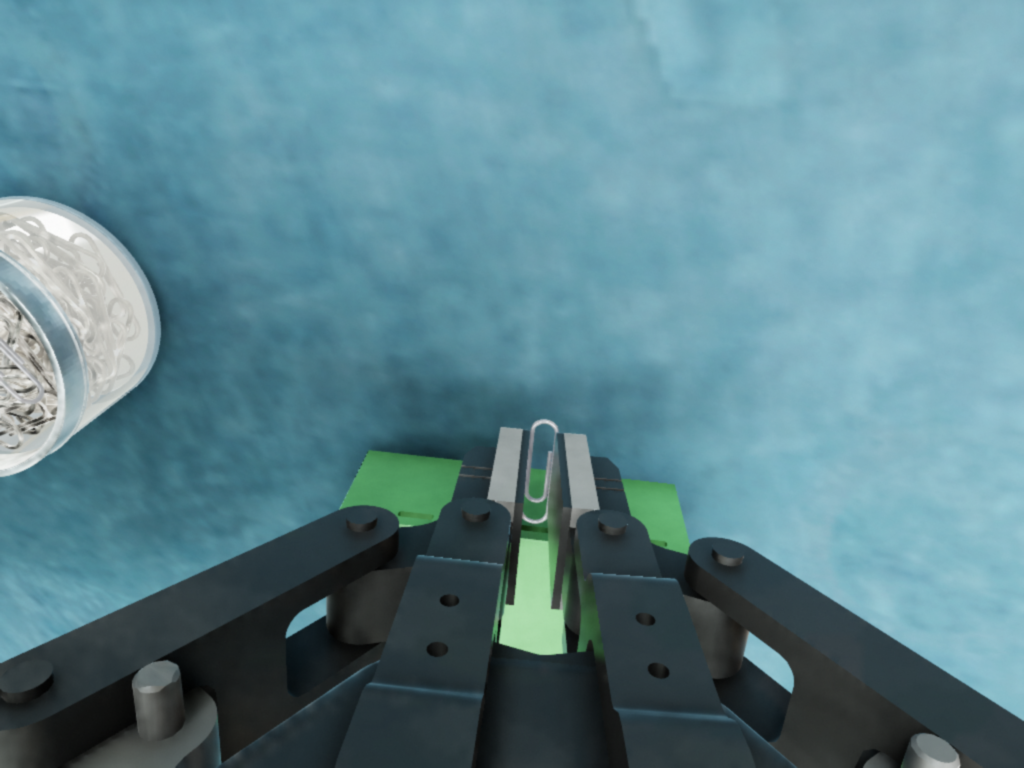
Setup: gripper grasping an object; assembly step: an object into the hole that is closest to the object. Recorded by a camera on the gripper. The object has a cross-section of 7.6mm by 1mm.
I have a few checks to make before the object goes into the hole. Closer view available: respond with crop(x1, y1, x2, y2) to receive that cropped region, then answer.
crop(470, 410, 620, 560)
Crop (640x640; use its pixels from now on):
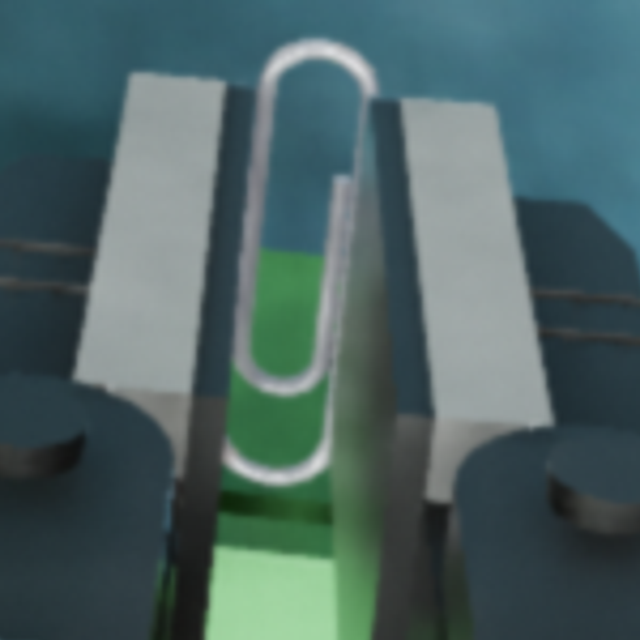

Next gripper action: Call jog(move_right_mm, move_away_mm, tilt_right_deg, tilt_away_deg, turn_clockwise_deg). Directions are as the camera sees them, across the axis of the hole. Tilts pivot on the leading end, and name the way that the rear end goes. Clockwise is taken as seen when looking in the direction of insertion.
jog(0.0, -0.2, 1, 0, -5)

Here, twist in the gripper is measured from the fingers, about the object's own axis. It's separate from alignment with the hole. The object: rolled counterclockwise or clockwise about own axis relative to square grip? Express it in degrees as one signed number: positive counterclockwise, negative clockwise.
-6

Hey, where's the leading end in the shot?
[267, 482]

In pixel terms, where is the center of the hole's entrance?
[264, 506]

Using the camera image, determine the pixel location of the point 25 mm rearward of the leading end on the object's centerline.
[308, 103]

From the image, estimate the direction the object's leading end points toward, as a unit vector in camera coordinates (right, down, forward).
[-0.07, 0.90, 0.44]

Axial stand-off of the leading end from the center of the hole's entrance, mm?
1 mm

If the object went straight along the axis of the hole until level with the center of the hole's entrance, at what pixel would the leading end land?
[264, 503]
